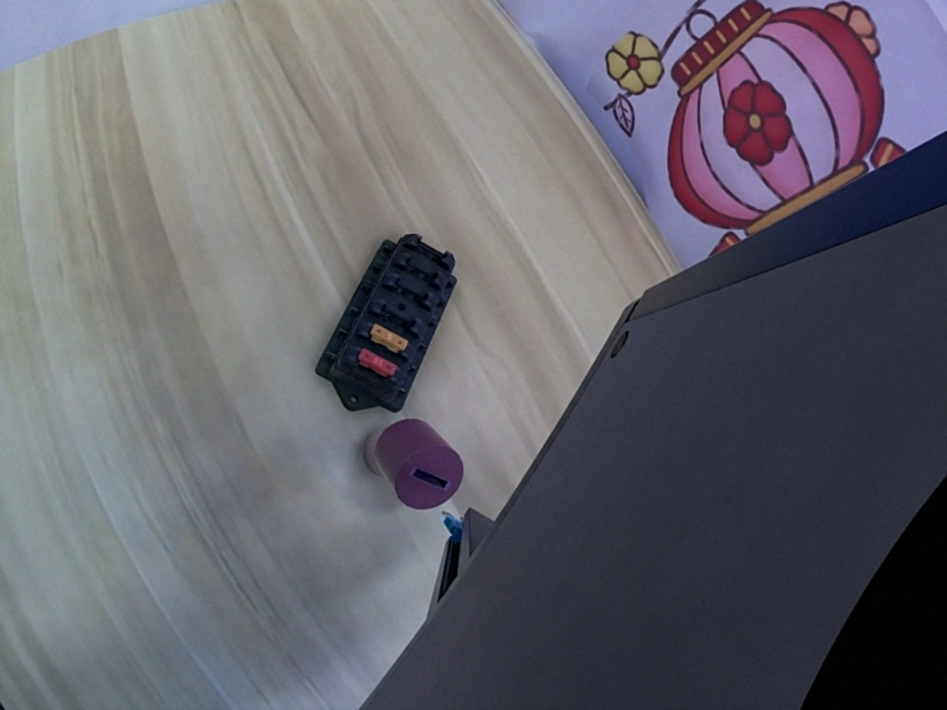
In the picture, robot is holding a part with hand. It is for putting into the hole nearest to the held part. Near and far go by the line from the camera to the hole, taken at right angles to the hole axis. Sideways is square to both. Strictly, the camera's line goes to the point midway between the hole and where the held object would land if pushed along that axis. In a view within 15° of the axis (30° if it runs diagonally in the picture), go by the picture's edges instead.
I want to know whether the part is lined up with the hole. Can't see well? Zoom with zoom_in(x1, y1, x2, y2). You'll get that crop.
zoom_in(380, 420, 510, 550)
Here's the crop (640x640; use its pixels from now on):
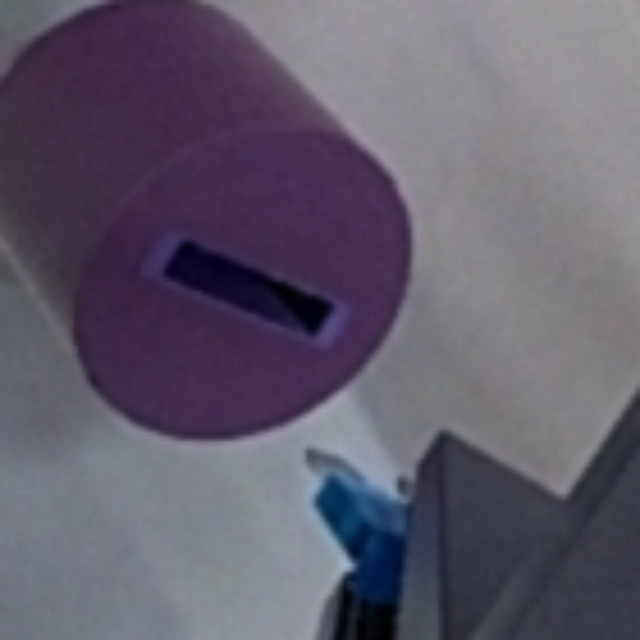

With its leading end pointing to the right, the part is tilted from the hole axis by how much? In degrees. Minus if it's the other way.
0

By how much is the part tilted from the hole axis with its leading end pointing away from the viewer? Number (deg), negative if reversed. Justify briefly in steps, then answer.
If it were straight, the part would be seen about 44° from end-on
It's seen about 41° from end-on
Its tail end leans 44 - 41 = 3° toward the viewer, so its leading end points away from the viewer
So: 3

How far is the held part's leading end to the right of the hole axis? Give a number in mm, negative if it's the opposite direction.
-1.9
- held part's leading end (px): (369, 470)
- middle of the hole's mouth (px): (249, 290)
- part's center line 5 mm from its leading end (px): (394, 502)
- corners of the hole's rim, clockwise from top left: (182, 239), (336, 304), (313, 339), (159, 275)
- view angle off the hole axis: 39°
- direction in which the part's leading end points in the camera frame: [-0.43, -0.24, 0.87]
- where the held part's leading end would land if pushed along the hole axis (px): (224, 292)
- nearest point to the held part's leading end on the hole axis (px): (396, 467)
